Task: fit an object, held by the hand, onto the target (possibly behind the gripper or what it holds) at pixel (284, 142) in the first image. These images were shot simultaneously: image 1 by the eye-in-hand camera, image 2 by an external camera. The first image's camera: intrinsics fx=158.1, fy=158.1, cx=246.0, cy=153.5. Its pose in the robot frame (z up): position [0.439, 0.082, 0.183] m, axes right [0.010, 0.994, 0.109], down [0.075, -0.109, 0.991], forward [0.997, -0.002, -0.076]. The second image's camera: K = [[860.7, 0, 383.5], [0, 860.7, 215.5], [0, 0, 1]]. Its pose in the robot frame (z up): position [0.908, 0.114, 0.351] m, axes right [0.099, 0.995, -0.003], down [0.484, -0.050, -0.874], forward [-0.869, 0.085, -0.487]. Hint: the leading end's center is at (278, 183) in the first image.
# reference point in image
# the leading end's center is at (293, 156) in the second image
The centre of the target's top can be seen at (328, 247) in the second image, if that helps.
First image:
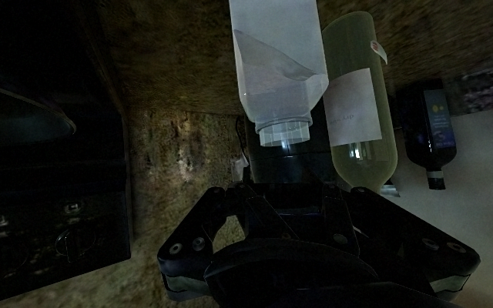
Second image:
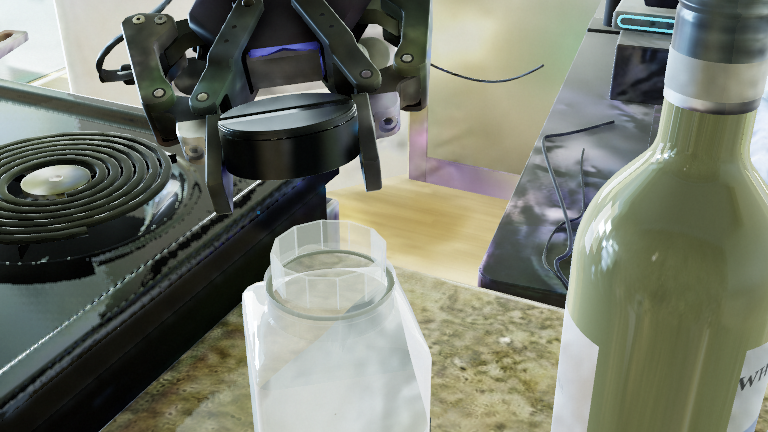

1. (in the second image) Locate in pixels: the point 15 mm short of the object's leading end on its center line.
(288, 121)
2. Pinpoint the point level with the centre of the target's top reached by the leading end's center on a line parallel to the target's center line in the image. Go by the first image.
(273, 142)
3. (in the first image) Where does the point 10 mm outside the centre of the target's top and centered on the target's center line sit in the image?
(286, 152)
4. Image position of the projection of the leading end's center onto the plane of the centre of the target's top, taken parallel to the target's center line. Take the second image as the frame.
(298, 239)
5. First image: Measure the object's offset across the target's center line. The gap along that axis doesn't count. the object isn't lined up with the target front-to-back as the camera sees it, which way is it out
forward, toward the camera
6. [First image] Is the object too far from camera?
No
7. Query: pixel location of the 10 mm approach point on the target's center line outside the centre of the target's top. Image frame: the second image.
(328, 227)
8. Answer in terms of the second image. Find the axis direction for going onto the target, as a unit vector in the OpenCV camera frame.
[0.00, 0.87, 0.49]
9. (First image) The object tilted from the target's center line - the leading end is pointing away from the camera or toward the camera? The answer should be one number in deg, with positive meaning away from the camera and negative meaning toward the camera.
8
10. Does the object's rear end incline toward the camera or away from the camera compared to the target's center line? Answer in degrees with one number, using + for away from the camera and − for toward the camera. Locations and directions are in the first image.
-8
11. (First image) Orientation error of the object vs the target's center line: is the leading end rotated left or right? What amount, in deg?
Right, 4°
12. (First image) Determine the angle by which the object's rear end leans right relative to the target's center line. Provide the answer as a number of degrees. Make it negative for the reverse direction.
-4
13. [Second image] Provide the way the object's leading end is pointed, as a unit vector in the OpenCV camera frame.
[0.11, 0.92, 0.38]
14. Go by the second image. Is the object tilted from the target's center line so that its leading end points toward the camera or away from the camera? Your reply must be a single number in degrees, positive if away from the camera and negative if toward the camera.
-7
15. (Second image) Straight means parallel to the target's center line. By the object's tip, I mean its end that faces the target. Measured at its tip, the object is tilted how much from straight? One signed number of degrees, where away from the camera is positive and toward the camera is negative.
-7°
